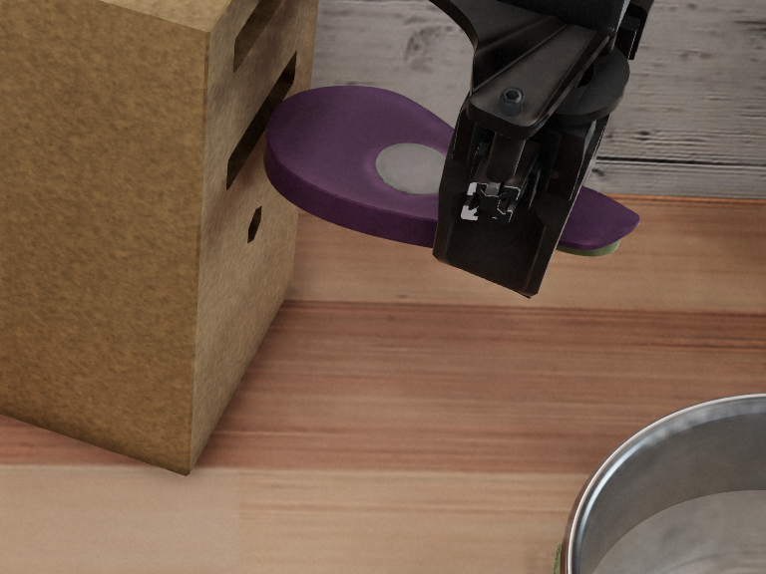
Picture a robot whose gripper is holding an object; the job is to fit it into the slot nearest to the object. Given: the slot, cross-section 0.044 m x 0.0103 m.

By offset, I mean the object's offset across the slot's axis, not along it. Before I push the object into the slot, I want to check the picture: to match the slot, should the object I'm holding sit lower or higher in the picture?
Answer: higher
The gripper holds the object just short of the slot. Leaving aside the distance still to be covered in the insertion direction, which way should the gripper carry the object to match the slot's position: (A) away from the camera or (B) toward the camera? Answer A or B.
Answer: B
